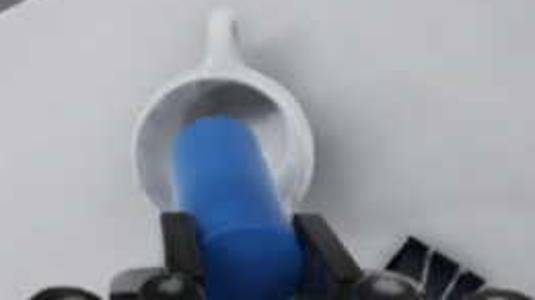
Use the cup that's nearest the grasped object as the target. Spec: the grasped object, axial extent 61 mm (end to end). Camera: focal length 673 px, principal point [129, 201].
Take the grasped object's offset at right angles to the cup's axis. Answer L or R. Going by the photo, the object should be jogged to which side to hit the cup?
L
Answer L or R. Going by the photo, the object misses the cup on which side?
R
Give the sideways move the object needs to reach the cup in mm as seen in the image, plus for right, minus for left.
-1.6 mm
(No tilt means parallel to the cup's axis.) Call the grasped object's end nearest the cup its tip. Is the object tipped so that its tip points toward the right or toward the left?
Its tip points toward the left.
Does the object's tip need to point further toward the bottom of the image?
Yes
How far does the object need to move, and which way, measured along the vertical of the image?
5.9 mm toward the bottom
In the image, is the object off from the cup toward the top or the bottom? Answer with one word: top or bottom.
top
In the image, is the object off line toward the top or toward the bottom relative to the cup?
Toward the top
